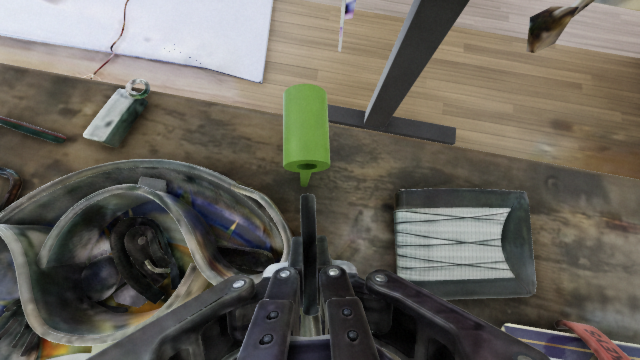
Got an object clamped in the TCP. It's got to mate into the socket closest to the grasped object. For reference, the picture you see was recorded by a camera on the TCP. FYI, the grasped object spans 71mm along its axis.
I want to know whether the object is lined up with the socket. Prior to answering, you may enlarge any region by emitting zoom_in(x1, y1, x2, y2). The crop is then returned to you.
zoom_in(260, 160, 390, 290)
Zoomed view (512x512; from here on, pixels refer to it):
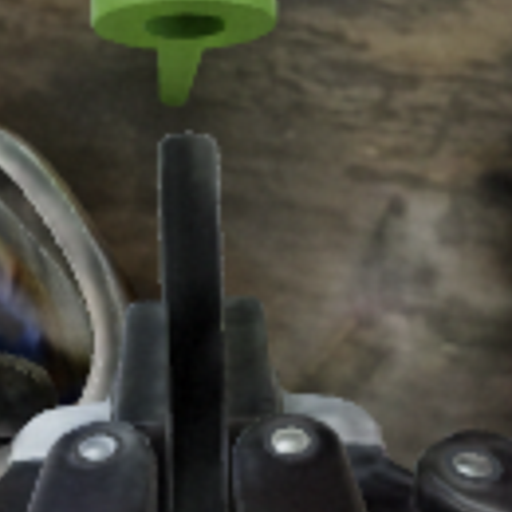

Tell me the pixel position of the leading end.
[187, 137]

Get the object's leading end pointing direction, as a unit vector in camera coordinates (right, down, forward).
[-0.04, -0.97, 0.26]

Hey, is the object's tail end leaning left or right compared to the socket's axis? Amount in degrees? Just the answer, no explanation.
0.1° right

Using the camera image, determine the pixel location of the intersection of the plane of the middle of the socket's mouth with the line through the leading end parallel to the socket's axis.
[185, 31]

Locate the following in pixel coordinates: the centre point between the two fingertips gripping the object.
[199, 353]

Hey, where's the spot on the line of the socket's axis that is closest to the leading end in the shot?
[187, 134]

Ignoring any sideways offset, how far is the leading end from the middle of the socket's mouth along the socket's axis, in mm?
19 mm

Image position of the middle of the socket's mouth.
[184, 26]

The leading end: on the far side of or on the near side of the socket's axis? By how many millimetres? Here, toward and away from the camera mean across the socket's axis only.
Can't tell exactly from this view: somewhere between 6 mm to the near side and 4 mm to the far side. I'd look again from closer, or from another side.
